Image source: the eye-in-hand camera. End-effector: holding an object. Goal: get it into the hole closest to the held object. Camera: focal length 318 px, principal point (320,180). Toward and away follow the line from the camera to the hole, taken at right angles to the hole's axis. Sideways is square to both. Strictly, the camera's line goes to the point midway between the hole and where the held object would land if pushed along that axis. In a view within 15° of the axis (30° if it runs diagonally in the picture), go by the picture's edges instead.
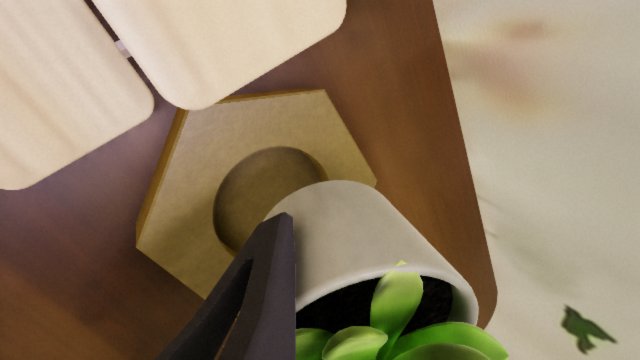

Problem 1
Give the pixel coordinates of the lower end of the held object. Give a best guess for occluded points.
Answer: (327,238)

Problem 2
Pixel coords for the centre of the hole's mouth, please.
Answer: (277,208)

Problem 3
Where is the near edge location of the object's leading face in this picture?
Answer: (281,198)

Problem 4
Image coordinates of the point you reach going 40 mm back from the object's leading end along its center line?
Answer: (356,321)

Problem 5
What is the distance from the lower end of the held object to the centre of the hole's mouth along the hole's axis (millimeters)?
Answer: 44.3 mm

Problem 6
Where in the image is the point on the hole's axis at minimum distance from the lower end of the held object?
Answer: (317,243)

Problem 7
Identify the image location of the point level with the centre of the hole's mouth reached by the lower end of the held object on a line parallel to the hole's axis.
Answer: (286,204)

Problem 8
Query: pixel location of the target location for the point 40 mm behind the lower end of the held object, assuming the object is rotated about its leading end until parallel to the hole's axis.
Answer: (390,290)

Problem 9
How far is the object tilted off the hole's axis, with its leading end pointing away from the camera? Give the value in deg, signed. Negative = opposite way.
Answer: 0

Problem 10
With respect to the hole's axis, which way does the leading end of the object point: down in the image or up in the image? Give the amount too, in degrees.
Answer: up, 21°

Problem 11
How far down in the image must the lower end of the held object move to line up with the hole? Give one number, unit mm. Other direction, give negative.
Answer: +4.5

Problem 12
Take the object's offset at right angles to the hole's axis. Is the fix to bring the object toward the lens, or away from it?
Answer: Toward the lens, 2.3 mm.
